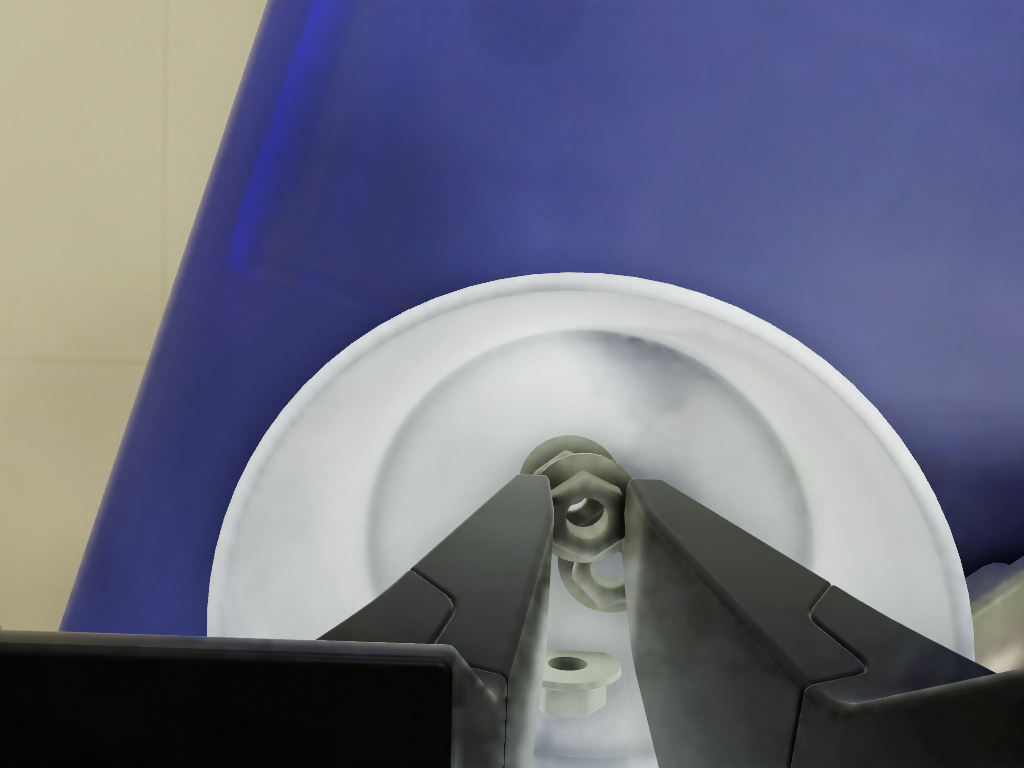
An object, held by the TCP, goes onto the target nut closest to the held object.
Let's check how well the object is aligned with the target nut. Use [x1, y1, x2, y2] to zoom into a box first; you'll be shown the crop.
[490, 420, 680, 610]
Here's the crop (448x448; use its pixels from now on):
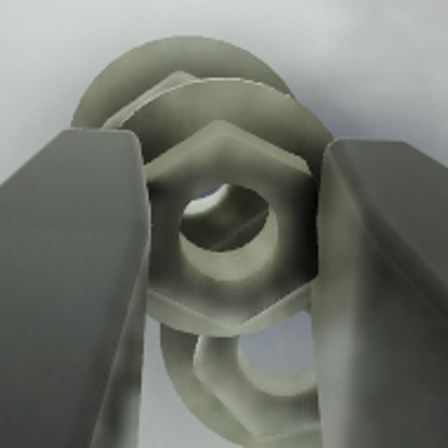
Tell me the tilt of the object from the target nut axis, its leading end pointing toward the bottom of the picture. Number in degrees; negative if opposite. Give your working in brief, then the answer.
Leading end at (220, 204)
10 mm back along its center line: (237, 263)
If it were straight, that would be at (216, 241)
The difference has a component of 21.9 px toward the bottom of the picture
At about 20.55 px/mm, that's 21.9 / 20.55 = 1.1 mm
Its back end leans asin(1.1 / 10) = 6° that way, so its leading end points toward the top of the picture
Answer: -6
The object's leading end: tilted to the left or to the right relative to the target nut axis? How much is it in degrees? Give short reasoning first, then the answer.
Leading end at (220, 204)
10 mm back along its center line: (237, 263)
If it were straight, that would be at (216, 241)
The difference has a component of 21.2 px to the right
At about 20.78 px/mm, that's 21.2 / 20.78 = 1.0 mm
Its back end leans asin(1.0 / 10) = 6° that way, so its leading end points to the left
Answer: 6° left
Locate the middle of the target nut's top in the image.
(186, 170)
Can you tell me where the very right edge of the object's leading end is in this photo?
(352, 203)
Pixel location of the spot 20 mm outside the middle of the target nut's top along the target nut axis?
(170, 241)
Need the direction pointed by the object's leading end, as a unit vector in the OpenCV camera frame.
[0.00, -0.15, 0.99]
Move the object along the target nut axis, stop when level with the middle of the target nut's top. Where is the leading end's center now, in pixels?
(222, 192)
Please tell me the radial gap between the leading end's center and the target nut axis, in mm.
2.3
